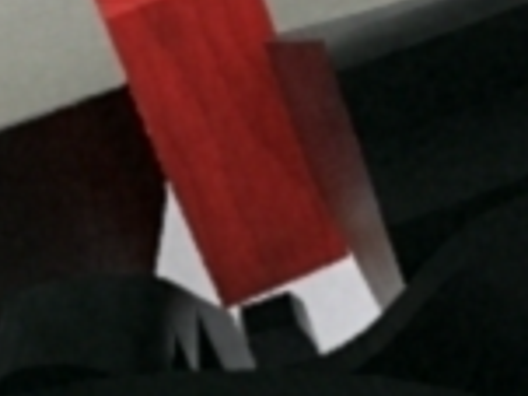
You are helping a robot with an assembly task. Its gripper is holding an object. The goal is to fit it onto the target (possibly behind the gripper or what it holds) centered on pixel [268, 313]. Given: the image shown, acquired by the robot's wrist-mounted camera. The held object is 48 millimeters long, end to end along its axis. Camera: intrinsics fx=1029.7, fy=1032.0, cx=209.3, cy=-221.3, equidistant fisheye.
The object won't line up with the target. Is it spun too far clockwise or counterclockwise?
It's spun 13° too far counterclockwise.

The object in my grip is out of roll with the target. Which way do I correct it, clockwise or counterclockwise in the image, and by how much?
Clockwise, by 13°.

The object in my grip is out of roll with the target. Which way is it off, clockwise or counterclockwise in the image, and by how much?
Counterclockwise, by 13°.

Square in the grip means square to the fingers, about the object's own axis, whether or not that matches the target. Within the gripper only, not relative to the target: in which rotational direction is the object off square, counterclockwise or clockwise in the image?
Counterclockwise

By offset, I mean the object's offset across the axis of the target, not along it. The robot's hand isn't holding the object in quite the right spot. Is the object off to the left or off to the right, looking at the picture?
It's off to the right.

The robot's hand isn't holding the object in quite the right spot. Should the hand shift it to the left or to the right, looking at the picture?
It should shift it to the left.
